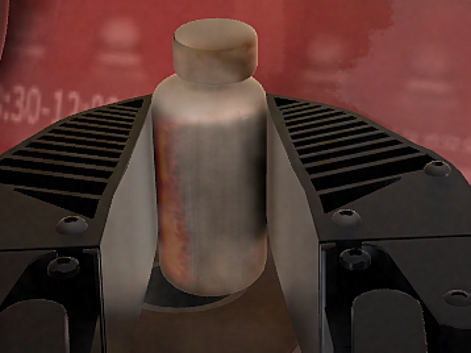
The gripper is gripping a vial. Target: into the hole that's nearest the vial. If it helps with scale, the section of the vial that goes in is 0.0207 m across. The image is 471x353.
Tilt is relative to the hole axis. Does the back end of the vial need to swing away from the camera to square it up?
Yes
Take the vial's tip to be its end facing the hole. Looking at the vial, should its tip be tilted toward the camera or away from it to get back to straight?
toward
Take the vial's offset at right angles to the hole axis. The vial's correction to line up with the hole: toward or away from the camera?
Away
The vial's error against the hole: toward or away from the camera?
Toward
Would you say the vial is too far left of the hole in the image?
No
